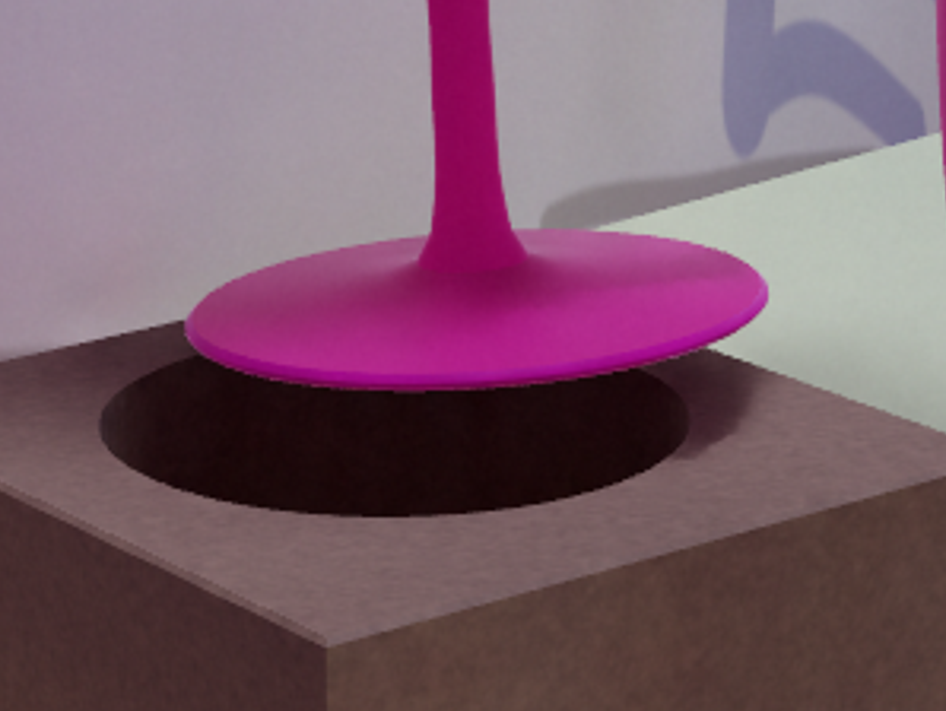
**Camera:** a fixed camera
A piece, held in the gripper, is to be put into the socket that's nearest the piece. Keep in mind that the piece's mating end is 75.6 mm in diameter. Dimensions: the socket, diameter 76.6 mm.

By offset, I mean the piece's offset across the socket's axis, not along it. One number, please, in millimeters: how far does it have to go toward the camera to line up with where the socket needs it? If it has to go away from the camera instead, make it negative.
+7 mm

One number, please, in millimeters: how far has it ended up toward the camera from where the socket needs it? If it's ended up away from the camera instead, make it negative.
-7 mm

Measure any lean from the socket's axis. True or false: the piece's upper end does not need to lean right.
false

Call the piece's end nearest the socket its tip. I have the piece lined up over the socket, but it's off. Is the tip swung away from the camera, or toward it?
Toward the camera.

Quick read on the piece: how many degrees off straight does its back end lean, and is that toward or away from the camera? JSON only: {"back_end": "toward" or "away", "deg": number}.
{"back_end": "away", "deg": 3}
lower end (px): (475, 313)
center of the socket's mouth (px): (393, 417)
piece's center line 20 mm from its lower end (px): (467, 163)
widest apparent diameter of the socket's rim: 590 px
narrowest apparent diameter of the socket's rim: 187 px
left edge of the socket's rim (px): (99, 419)
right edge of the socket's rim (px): (690, 416)
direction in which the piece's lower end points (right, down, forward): [0.08, 0.94, 0.33]
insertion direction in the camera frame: [0.03, 0.92, 0.38]
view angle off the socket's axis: 72°
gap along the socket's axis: 12 mm
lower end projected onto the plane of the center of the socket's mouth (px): (475, 399)
